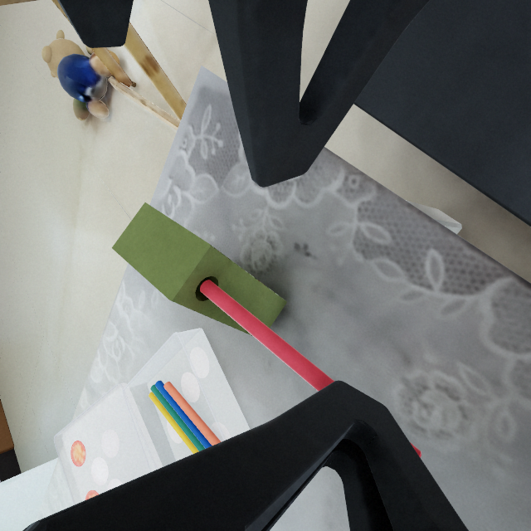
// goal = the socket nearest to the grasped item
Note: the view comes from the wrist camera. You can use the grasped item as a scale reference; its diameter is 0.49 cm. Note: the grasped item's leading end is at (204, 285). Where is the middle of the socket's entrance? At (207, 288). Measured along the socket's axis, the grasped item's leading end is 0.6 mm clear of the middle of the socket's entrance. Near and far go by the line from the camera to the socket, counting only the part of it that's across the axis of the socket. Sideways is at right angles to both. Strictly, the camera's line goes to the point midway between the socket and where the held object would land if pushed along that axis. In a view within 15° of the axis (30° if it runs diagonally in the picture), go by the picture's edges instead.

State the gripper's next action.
Swing the grasped item's tail end 9 degrees closer to the camera, pivoting on its leading end. Move the grasped item 2.8 mm farther from the camera. Then slide it straight in.
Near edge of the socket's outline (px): (199, 282)
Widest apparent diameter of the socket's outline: 29 px
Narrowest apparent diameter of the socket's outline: 18 px
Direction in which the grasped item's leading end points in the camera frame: [-0.74, -0.52, 0.43]
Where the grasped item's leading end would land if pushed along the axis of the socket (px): (203, 284)
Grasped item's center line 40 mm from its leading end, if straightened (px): (296, 356)
